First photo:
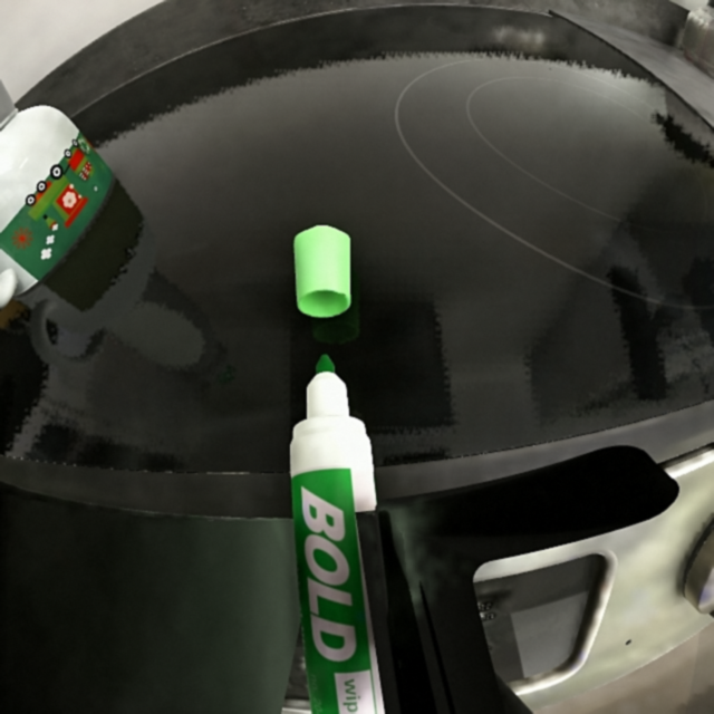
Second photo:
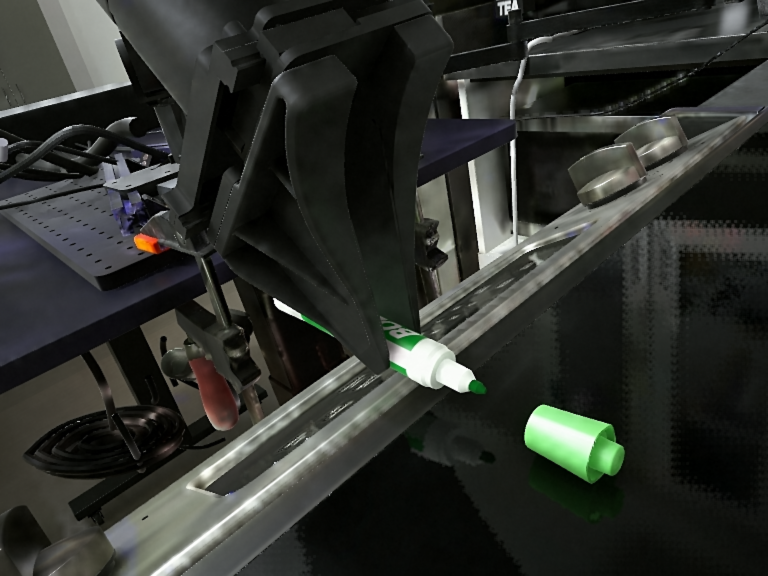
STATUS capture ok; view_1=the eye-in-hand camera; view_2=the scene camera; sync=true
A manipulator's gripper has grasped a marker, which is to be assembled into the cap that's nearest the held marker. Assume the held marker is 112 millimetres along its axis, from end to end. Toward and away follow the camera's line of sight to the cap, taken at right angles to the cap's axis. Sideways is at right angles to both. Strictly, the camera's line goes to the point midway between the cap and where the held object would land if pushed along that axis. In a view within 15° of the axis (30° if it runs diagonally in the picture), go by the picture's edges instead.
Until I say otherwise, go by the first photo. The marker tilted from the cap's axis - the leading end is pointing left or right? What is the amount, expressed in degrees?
0 deg

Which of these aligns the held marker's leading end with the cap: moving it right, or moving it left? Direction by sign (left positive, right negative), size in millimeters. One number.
0

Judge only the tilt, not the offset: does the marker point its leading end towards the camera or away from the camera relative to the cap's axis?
away

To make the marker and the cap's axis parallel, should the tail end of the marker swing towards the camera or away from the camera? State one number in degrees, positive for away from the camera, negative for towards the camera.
+9

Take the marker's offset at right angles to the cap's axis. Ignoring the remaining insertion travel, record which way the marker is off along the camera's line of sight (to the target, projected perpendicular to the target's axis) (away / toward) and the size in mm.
Toward, 8 mm

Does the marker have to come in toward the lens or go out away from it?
out
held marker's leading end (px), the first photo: [324, 355]
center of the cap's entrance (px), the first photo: [323, 304]
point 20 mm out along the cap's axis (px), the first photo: [326, 368]
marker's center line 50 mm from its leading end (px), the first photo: [340, 570]
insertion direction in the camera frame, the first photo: [-0.08, -0.92, 0.39]
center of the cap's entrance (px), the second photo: [537, 426]
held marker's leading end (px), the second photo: [485, 391]
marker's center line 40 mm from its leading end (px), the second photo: [402, 349]
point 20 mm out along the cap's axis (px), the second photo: [489, 405]
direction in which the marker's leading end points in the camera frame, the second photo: [0.73, 0.31, -0.61]
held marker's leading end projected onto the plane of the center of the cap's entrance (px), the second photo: [533, 411]
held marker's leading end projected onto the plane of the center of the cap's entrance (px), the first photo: [321, 289]

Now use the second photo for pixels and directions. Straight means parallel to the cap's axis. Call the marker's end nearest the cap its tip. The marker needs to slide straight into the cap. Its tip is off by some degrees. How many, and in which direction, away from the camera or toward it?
8 degrees, away from the camera.
